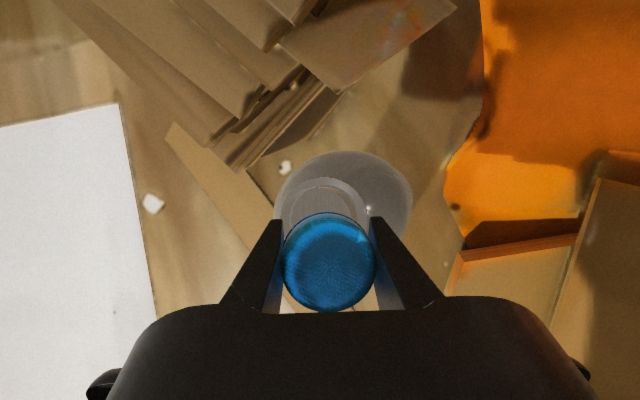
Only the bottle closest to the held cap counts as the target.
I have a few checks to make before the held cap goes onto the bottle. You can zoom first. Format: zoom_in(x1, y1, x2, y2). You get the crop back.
zoom_in(230, 140, 450, 360)
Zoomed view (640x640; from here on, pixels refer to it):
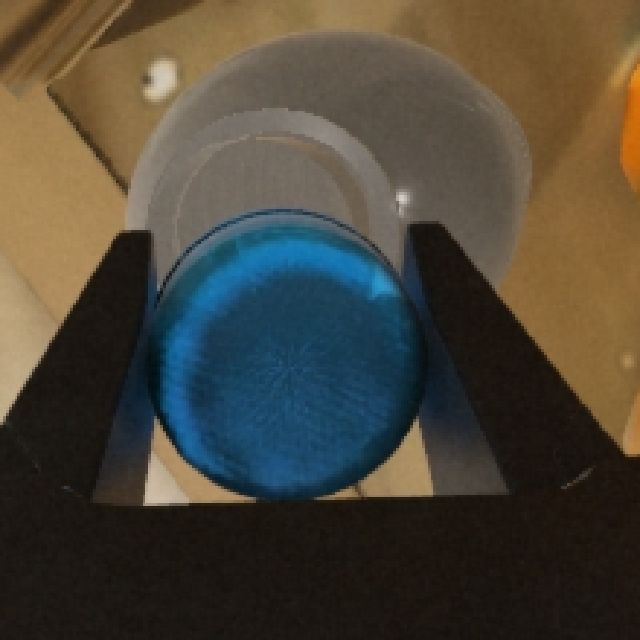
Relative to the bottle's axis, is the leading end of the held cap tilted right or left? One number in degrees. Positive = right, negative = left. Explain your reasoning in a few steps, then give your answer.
Leading end at (282, 338)
10 mm back along its center line: (286, 355)
If it were straight, that would be at (267, 357)
The difference has a component of 18.6 px right
At about 8.68 px/mm, that's 18.6 / 8.68 = 2.1 mm
Its back end leans asin(2.1 / 10) = 12° that way, so its leading end points left
=> -12
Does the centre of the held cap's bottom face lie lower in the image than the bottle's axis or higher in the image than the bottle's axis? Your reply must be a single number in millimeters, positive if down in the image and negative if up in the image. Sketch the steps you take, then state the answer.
Leading end at (282, 338), bottle at (250, 242)
Gap along the axis ≈ 4.1 mm
Pushed straight on, it lands at (287, 331)
Its miss has a component of 88.0 px down in the image
Scale that way ≈ 7.95 px/mm
Offset = 88.0 / 7.95 = 11.1 mm
=> 11.1
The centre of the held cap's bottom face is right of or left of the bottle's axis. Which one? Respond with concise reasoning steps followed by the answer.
Leading end at (282, 338), bottle at (250, 242)
Gap along the axis ≈ 4.1 mm
Pushed straight on, it lands at (287, 331)
Its miss has a component of 37.1 px right
Scale that way ≈ 7.93 px/mm
Offset = 37.1 / 7.93 = 4.7 mm
=> Right
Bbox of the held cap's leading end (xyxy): [150, 207, 412, 466]
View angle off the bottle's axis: 13°
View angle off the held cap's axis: 12°
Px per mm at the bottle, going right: 7.9
